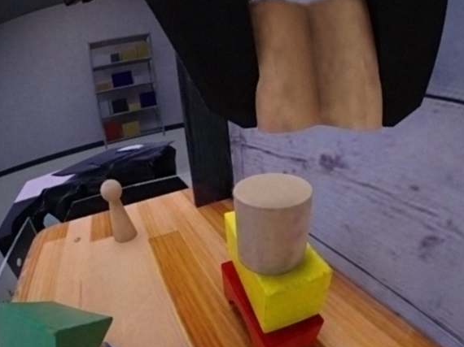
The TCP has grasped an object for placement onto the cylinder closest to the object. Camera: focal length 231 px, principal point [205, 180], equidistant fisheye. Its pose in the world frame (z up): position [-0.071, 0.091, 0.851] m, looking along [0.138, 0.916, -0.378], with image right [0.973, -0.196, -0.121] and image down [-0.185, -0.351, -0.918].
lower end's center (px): [315, 118]
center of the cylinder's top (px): [273, 187]
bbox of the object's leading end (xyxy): [255, 108, 388, 135]
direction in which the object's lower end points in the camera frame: [0.18, 0.90, 0.40]
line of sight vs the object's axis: 79 degrees
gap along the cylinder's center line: 27 mm
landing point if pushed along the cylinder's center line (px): [310, 218]

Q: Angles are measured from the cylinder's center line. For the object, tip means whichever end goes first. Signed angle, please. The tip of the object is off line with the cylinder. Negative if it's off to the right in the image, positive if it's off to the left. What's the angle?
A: -2°

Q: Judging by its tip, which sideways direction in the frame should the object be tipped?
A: Left

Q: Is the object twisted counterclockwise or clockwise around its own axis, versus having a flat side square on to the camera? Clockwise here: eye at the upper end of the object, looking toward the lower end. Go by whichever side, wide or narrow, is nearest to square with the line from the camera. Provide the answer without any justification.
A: counterclockwise

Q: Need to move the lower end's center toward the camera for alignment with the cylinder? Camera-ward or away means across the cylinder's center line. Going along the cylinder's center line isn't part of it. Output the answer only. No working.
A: no

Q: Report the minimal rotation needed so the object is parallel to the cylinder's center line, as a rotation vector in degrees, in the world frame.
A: [-1, 3, 0]

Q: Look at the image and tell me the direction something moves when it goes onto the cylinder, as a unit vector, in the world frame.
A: [0.00, 0.00, -1.00]

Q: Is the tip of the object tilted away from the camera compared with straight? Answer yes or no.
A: yes
